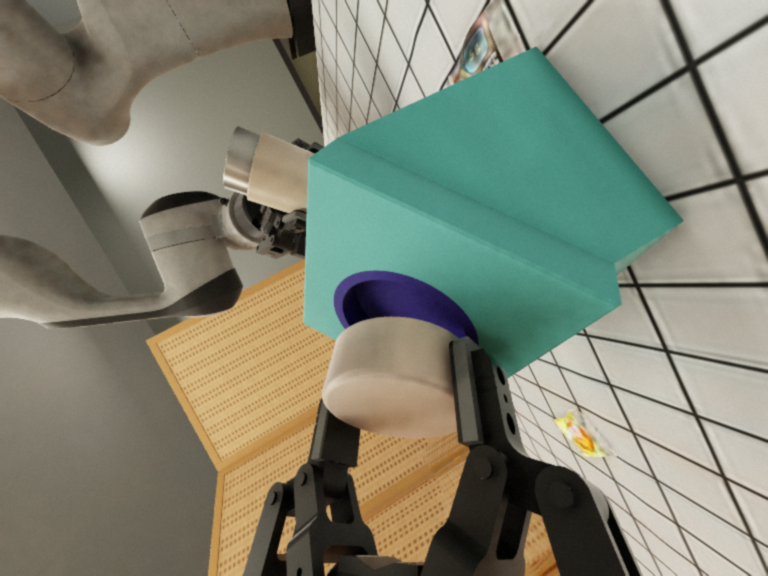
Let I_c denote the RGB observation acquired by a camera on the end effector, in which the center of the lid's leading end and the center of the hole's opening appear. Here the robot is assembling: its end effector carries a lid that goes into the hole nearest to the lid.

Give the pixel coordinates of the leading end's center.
(400, 358)
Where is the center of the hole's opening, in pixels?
(400, 329)
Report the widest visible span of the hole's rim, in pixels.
133 px
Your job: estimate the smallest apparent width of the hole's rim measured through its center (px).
75 px
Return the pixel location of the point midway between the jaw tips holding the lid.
(399, 369)
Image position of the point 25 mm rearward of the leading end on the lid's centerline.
(395, 410)
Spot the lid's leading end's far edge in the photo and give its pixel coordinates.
(388, 386)
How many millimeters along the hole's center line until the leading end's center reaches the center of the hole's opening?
15 mm
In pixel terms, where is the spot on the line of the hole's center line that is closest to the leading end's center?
(389, 353)
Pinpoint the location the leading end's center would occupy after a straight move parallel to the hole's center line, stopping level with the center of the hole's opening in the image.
(410, 333)
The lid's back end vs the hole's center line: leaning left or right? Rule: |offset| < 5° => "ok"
Right
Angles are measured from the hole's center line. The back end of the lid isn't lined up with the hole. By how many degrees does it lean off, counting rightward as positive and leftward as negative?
+15°
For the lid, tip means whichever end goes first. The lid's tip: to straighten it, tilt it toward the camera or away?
Toward, by 4°.
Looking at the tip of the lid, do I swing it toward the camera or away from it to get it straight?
Toward
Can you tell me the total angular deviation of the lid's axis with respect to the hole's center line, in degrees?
16°
